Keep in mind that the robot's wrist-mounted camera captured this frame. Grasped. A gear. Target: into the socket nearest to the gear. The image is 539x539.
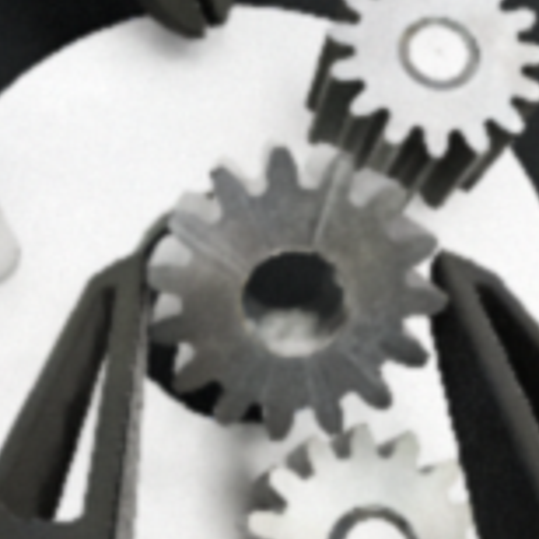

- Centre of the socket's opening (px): (245, 300)
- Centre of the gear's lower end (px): (283, 267)
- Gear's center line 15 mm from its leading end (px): (288, 286)
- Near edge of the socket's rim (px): (204, 415)
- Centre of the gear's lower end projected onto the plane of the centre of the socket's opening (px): (265, 310)
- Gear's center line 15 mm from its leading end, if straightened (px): (296, 233)

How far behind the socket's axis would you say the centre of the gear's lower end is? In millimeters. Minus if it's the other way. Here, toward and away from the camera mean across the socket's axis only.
-0.6

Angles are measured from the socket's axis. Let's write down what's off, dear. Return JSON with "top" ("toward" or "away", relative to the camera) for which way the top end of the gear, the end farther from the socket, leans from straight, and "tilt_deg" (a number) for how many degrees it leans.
{"top": "toward", "tilt_deg": 31}

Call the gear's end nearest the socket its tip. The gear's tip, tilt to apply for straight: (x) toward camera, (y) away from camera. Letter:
x

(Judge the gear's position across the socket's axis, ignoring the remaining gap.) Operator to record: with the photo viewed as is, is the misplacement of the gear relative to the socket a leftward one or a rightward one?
Rightward

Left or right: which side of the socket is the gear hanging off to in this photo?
right
